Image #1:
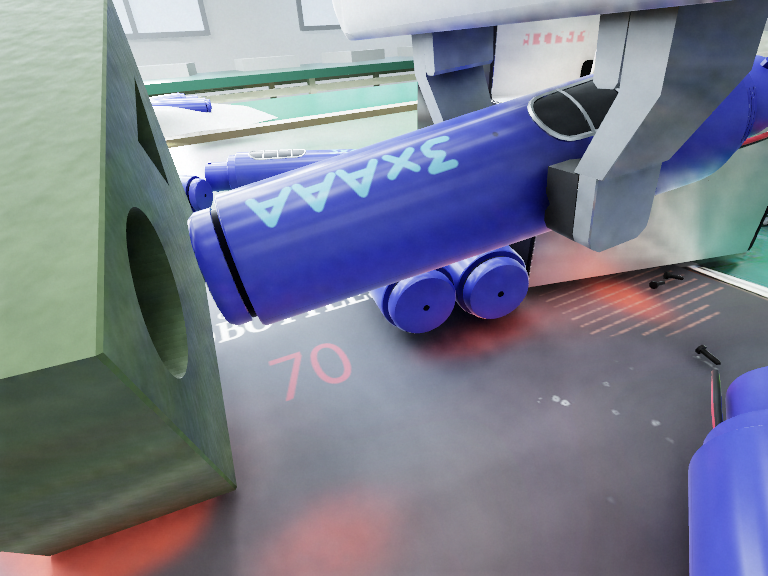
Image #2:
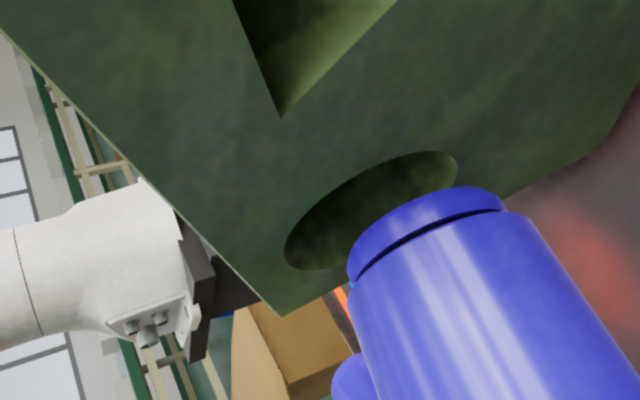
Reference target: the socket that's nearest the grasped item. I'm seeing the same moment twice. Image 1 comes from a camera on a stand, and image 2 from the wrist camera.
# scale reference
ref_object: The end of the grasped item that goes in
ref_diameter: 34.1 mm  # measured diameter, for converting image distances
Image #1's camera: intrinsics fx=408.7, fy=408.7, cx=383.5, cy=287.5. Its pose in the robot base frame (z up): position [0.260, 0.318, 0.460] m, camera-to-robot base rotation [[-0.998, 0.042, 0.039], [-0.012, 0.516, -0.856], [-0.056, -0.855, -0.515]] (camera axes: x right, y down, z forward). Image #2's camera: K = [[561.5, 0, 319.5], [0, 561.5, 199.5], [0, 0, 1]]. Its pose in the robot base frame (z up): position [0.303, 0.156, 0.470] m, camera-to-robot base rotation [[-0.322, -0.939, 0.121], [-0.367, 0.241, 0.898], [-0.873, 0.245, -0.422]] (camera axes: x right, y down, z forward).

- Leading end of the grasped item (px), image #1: (207, 273)
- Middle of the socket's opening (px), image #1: (161, 293)
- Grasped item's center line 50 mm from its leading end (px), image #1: (401, 209)
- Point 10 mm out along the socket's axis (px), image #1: (212, 282)
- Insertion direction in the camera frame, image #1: [-0.93, 0.23, -0.28]
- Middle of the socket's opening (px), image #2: (372, 216)
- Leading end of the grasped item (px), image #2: (418, 229)
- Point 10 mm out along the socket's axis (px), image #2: (399, 261)
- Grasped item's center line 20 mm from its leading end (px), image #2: (474, 339)
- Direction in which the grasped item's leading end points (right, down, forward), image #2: [-0.33, -0.80, 0.51]
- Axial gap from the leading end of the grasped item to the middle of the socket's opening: 9 mm
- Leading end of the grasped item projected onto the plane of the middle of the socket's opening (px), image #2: (392, 189)
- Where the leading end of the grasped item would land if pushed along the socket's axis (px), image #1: (166, 282)
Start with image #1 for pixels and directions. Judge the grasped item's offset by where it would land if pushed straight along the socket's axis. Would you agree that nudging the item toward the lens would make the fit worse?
No
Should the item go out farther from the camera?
No
